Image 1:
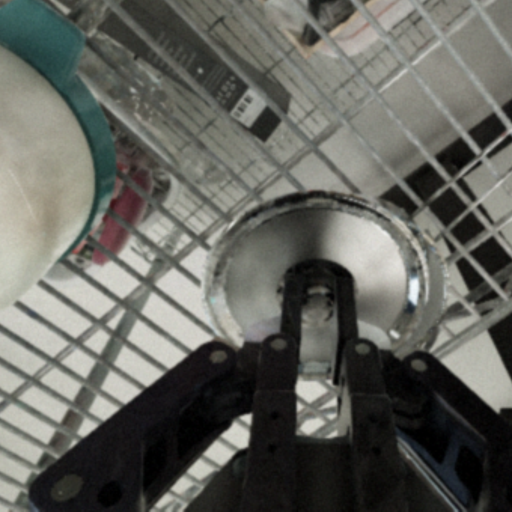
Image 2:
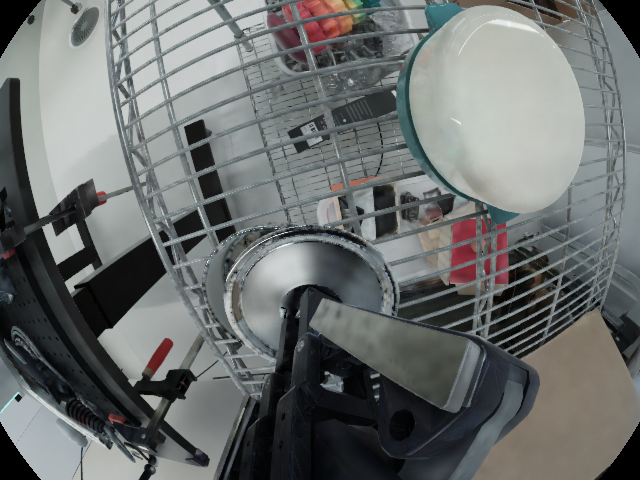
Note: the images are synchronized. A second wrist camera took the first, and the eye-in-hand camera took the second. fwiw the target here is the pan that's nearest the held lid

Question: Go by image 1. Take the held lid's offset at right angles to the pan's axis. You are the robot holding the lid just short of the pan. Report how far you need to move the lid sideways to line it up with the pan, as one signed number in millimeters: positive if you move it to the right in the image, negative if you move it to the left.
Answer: +16 mm
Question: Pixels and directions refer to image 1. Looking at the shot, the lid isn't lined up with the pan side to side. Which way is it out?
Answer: Left
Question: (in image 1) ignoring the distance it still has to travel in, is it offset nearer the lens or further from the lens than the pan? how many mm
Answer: nearer the lens, 19 mm
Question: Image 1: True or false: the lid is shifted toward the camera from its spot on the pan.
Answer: True
